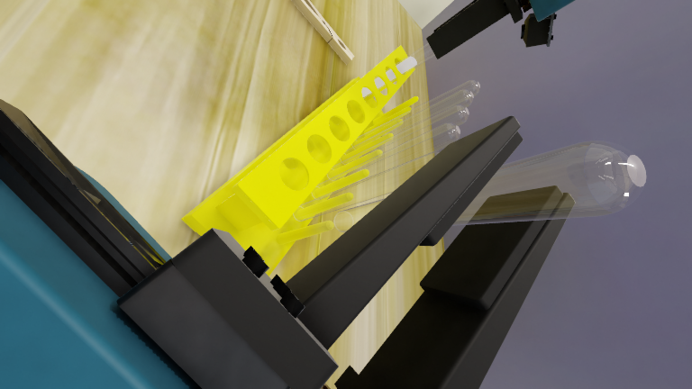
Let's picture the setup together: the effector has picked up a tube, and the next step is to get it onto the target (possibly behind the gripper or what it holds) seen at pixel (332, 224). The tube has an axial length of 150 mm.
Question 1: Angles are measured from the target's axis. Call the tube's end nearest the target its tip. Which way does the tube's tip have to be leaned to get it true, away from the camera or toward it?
Toward

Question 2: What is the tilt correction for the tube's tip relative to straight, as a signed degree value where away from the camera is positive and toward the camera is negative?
-24°

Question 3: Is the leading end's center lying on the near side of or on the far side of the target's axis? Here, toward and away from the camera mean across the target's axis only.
far side

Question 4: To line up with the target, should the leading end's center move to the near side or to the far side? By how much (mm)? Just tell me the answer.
near side, 7.0 mm

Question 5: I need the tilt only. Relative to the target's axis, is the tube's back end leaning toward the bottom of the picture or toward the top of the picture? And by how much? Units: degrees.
down, 2 degrees

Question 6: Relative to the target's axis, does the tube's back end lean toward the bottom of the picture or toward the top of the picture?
down

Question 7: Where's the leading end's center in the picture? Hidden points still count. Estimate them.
(343, 221)

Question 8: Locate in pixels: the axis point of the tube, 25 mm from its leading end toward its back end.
(358, 219)

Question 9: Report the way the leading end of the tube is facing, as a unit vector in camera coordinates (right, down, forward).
[-0.35, 0.15, 0.92]

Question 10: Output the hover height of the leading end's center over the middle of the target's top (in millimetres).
4.4 mm

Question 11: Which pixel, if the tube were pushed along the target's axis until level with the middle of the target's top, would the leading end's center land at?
(339, 222)

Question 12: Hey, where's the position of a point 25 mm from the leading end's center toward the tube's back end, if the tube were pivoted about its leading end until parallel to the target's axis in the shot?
(370, 213)
